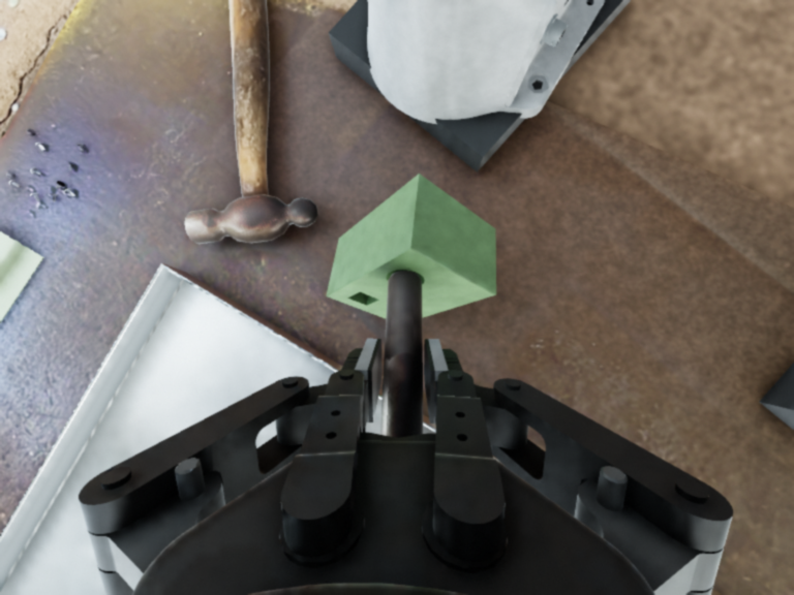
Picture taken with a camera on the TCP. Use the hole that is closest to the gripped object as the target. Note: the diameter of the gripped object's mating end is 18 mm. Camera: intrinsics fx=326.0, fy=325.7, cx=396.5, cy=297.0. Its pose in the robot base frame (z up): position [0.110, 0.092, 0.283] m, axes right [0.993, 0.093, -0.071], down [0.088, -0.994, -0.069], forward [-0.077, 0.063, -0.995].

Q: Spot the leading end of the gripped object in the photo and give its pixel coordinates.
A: (405,277)
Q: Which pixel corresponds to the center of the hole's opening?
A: (405,279)
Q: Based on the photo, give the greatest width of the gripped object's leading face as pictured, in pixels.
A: 31 px
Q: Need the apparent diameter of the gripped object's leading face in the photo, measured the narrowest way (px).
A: 14 px
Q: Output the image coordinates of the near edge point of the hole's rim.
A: (406,269)
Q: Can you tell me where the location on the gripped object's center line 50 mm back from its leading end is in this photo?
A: (402,372)
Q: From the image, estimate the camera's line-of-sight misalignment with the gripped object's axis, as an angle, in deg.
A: 63°
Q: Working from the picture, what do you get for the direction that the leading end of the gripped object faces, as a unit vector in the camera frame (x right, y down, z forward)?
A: [0.03, -0.92, 0.40]
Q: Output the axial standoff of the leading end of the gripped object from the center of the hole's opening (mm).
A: 0.9 mm
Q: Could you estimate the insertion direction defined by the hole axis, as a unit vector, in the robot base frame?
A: [0.00, 0.94, -0.35]
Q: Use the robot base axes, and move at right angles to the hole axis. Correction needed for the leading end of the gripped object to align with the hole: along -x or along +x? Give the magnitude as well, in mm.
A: 0.0 mm
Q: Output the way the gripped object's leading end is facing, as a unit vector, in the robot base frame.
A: [-0.08, 0.94, -0.33]
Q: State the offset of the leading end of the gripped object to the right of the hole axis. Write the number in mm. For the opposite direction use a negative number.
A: -0.3
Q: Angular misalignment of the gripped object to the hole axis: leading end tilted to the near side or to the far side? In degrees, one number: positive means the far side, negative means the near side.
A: -1
